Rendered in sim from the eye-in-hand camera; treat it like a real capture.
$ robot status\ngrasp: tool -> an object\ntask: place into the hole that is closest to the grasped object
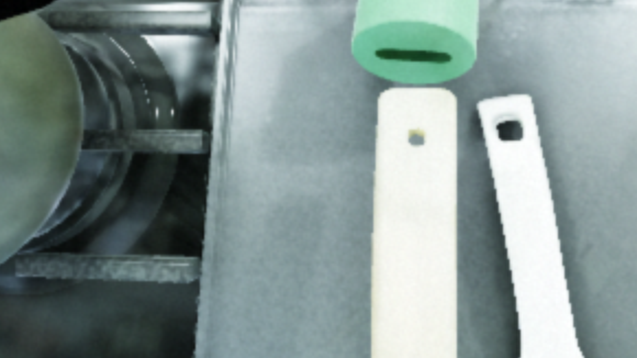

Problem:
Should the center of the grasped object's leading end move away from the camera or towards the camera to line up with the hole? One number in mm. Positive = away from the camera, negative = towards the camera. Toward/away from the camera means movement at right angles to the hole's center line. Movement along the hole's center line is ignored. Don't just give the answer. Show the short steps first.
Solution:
Leading end at [417, 91], hole at [412, 55]
Gap along the axis ≈ 17.8 mm
Pushed straight in, it lands at [420, 47]
Its miss has a component of 9.1 px towards the camera
Scale that way ≈ 1.41 px/mm
Offset = 9.1 / 1.41 = 6.5 mm
Answer: 6.5

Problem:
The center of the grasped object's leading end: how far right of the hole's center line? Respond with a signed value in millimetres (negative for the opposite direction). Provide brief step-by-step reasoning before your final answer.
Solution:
Leading end at [417, 91], hole at [412, 55]
Gap along the axis ≈ 17.8 mm
Pushed straight in, it lands at [420, 47]
Its miss has a component of 7.1 px right
Scale that way ≈ 2.75 px/mm
Offset = 7.1 / 2.75 = 2.6 mm
Answer: 2.6

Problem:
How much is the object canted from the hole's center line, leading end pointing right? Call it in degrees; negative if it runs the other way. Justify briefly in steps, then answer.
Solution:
Leading end at [417, 91]
50 mm back along its center line: [416, 239]
If it were straight, that would be at [404, 238]
The difference has a component of 11.9 px right
At about 3.3 px/mm, that's 11.9 / 3.3 = 3.6 mm
Its rear end leans asin(3.6 / 50) = 4° that way, so its leading end points left
Answer: -4

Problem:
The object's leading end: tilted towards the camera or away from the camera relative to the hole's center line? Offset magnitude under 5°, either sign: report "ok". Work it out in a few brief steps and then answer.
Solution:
If it were straight, the object would be seen about 64° from end-on
It's seen about 64° from end-on
Its rear end leans 64 - 64 = 0°
Answer: ok

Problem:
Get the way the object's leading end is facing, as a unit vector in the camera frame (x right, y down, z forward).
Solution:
[0.04, -0.92, 0.40]

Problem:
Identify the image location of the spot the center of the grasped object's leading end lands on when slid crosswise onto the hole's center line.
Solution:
[409, 99]
